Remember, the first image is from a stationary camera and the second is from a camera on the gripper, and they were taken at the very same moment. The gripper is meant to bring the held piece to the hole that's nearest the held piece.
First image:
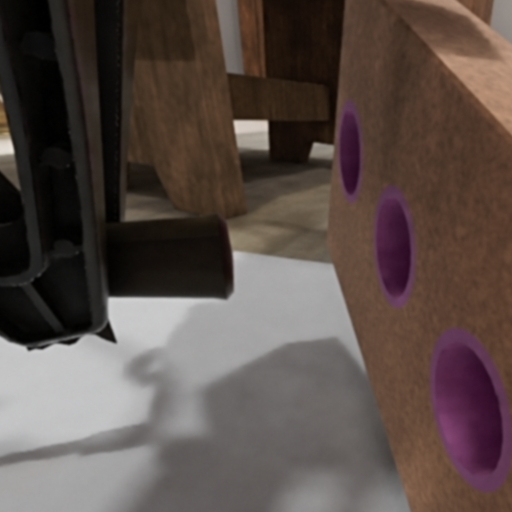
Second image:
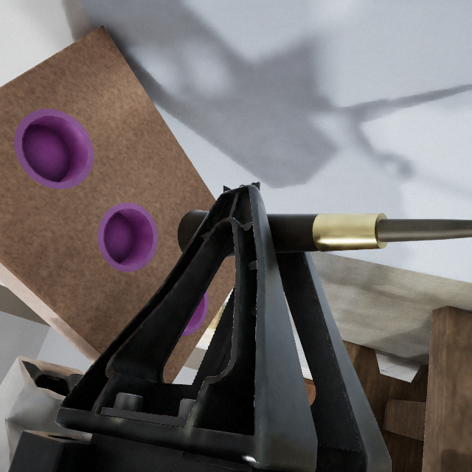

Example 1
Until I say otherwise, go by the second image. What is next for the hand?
Shift the held piece 4.5 mm to the near side. Then slide it straight in.
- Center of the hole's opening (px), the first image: (391, 248)
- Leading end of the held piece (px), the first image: (233, 256)
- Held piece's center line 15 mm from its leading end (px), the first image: (152, 259)
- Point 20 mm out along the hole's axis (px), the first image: (306, 252)
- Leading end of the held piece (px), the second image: (193, 235)
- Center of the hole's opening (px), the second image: (129, 237)
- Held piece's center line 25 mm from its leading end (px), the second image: (244, 234)
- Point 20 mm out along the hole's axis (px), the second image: (159, 235)
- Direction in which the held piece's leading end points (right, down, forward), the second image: [-0.73, 0.02, 0.68]
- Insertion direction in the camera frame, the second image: [-0.74, 0.03, 0.67]
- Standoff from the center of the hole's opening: 35.0 mm
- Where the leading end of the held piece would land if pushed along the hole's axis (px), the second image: (138, 237)
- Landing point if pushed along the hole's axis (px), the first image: (385, 249)
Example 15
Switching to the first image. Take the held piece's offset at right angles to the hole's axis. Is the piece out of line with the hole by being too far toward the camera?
No
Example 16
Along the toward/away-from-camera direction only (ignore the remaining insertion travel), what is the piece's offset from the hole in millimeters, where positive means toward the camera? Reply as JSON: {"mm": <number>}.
{"mm": -4.5}
